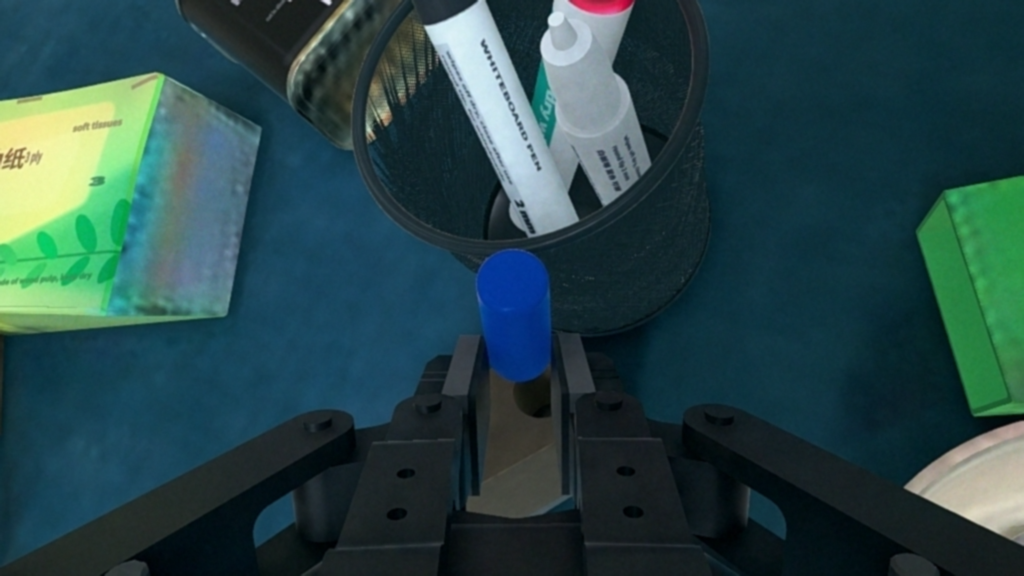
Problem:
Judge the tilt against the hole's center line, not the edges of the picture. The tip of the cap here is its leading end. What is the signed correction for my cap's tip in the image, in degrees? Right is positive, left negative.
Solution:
5°
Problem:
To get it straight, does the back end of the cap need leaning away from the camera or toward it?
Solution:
Away from the camera
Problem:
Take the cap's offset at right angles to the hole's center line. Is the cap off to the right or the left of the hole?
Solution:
It's off to the left.
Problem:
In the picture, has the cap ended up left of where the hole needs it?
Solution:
Yes
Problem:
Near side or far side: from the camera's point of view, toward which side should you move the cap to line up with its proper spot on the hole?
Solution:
Far side
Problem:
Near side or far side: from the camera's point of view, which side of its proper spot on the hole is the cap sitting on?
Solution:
Near side
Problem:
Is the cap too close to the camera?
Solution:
Yes.
